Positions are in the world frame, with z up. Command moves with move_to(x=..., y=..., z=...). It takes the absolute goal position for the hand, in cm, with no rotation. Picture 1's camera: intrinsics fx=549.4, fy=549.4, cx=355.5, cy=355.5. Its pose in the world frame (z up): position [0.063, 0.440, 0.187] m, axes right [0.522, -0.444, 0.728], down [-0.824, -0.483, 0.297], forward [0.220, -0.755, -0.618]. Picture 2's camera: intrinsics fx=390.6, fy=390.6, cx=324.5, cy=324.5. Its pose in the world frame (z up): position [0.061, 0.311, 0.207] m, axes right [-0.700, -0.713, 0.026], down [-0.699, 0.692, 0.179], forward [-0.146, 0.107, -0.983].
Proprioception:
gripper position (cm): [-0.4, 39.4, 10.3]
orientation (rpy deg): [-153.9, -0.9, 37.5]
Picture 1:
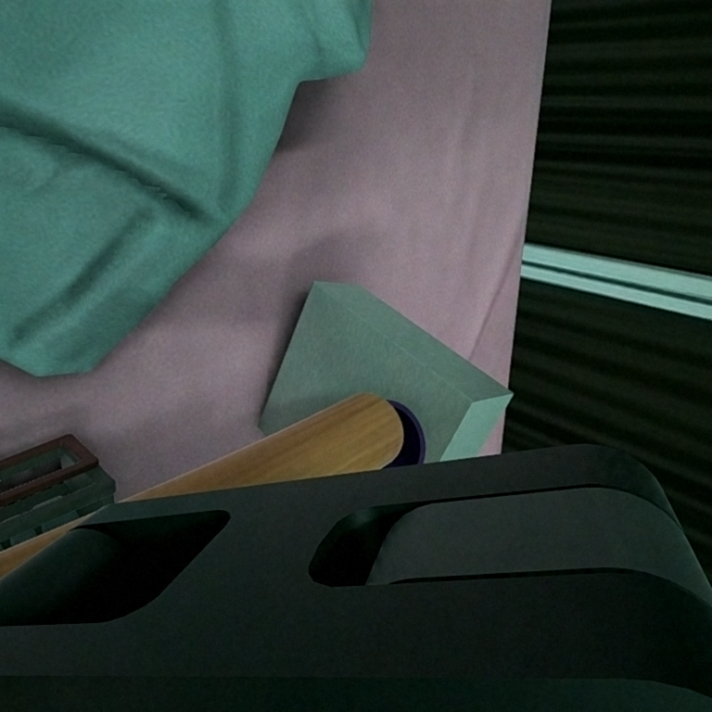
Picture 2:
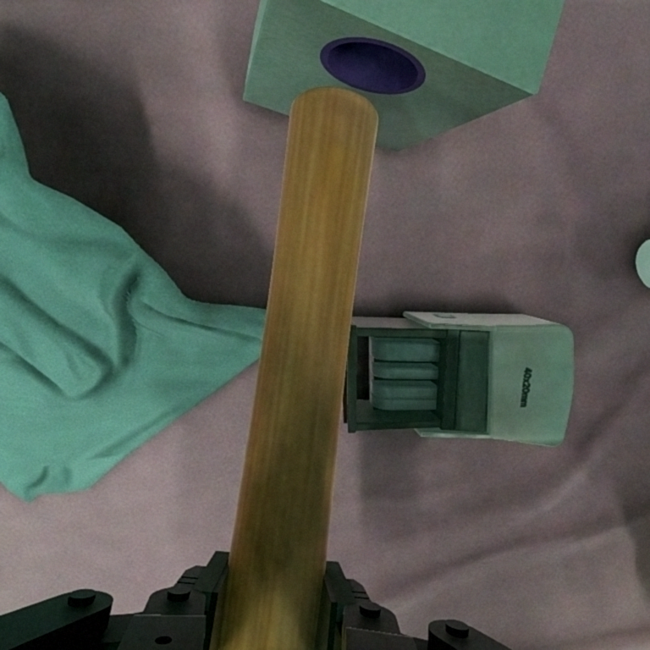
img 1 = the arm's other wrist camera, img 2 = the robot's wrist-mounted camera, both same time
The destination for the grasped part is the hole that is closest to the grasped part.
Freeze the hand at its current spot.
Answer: move_to(x=-0.4, y=39.4, z=10.3)

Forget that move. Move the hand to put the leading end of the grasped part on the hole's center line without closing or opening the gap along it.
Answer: move_to(x=-1.1, y=38.9, z=10.2)
